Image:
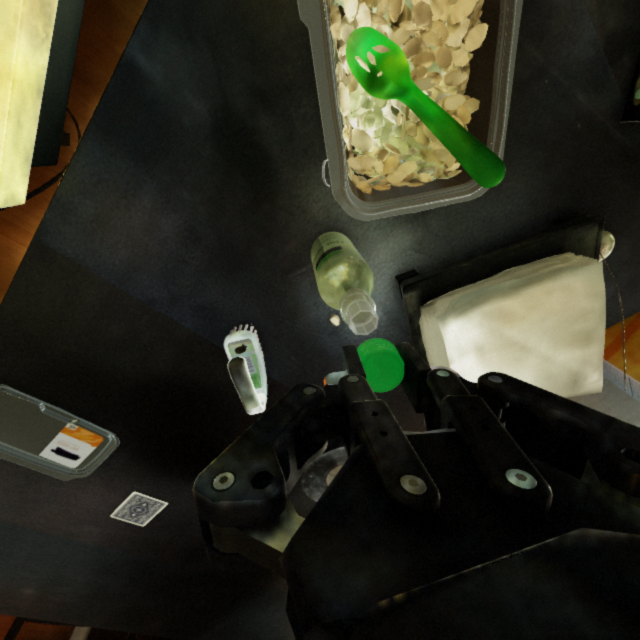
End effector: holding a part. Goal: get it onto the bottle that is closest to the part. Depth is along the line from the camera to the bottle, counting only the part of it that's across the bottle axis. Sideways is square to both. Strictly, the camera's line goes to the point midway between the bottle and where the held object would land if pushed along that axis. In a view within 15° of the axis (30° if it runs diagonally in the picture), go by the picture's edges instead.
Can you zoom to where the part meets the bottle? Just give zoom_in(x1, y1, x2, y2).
zoom_in(300, 290, 410, 400)
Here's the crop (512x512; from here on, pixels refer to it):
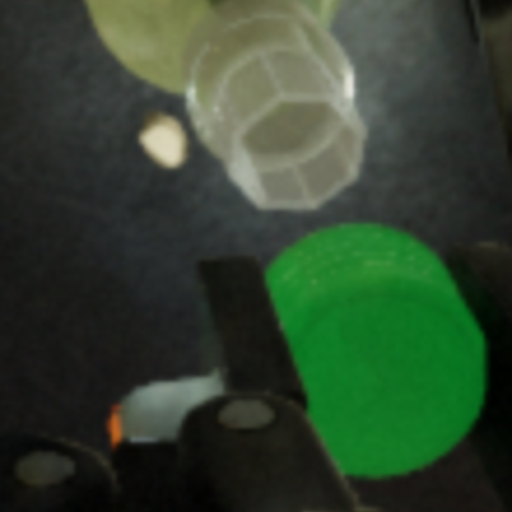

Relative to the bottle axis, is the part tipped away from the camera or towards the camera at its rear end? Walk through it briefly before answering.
Leading end at [350, 314]
10 mm back along its center line: [366, 351]
If it were straight, that would be at [372, 365]
The difference has a component of 14.0 px towards the camera
At about 6.61 px/mm, that's 14.0 / 6.61 = 2.1 mm
Its rear end leans asin(2.1 / 10) = 12° that way, so its leading end points away from the camera
Final answer: Towards

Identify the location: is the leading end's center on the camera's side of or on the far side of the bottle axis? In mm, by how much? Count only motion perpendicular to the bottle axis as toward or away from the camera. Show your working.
Leading end at [350, 314], bottle at [297, 153]
Gap along the axis ≈ 31.7 mm
Pushed straight on, it lands at [292, 182]
Its miss has a component of 25.0 px away from the camera
Scale that way ≈ 5.92 px/mm
Offset = 25.0 / 5.92 = 4.2 mm
Final answer: 4.2 mm to the far side
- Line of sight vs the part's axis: 27°
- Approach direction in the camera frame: [-0.10, -0.48, 0.87]
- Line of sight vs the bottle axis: 33°
